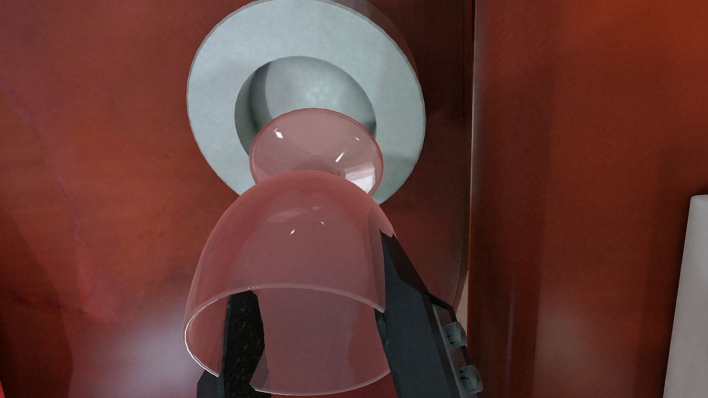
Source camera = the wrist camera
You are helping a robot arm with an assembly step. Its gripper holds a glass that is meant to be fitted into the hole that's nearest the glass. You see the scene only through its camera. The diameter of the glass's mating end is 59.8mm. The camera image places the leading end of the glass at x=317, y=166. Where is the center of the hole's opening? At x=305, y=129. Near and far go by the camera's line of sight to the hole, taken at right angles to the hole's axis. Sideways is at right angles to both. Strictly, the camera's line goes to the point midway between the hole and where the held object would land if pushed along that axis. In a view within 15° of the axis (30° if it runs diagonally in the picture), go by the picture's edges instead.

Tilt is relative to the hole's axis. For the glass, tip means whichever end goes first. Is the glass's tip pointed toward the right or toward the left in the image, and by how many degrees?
Toward the left, 6°

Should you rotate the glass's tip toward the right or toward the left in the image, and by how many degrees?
Toward the right, 6°

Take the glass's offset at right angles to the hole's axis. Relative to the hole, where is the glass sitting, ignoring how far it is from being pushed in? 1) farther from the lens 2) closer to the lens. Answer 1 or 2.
1

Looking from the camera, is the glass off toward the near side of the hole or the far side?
Far side
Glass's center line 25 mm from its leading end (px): x=313, y=202
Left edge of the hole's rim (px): x=235, y=103
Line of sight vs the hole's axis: 27 degrees
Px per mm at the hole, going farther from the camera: 2.0
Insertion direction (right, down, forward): [0.07, -0.58, 0.81]
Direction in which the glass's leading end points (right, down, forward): [-0.01, -0.65, 0.76]
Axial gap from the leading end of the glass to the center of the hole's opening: 5.8 mm
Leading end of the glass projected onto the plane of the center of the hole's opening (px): x=319, y=159
